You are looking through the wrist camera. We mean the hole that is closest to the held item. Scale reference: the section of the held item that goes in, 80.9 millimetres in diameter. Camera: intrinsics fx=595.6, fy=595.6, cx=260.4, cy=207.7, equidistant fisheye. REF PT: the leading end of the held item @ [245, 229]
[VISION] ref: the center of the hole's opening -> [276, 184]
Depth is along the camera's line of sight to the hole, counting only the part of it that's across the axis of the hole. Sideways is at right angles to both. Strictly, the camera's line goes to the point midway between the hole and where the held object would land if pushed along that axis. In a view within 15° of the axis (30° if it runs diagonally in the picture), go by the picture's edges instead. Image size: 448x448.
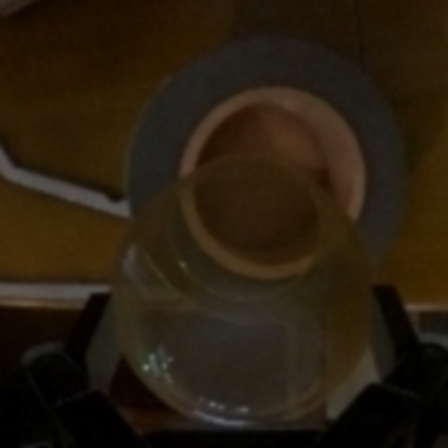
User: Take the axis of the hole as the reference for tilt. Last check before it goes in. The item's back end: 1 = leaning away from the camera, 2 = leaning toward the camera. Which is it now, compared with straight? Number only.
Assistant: 2
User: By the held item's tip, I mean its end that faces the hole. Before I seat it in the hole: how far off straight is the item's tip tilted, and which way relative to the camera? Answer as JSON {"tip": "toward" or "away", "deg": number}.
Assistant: {"tip": "away", "deg": 7}
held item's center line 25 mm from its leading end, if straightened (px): [259, 239]
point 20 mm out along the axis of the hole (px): [287, 188]
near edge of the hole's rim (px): [203, 144]
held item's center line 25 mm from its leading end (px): [244, 249]
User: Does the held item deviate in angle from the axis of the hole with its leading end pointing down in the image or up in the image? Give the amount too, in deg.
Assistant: up, 15 degrees
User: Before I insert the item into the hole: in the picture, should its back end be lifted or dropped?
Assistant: Lifted
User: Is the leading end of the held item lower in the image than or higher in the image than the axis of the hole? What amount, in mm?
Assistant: lower, 25 mm
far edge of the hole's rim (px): [343, 221]
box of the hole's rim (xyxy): [192, 100, 353, 265]
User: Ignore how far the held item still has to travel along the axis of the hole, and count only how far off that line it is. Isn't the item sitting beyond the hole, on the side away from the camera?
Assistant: No
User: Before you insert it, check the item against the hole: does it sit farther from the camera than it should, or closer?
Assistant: Closer
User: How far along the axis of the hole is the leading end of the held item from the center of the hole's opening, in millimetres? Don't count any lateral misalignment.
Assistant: Hard to tell from this far: probably 29 to 60 mm. A closer look would settle it.
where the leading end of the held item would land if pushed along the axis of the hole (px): [230, 217]
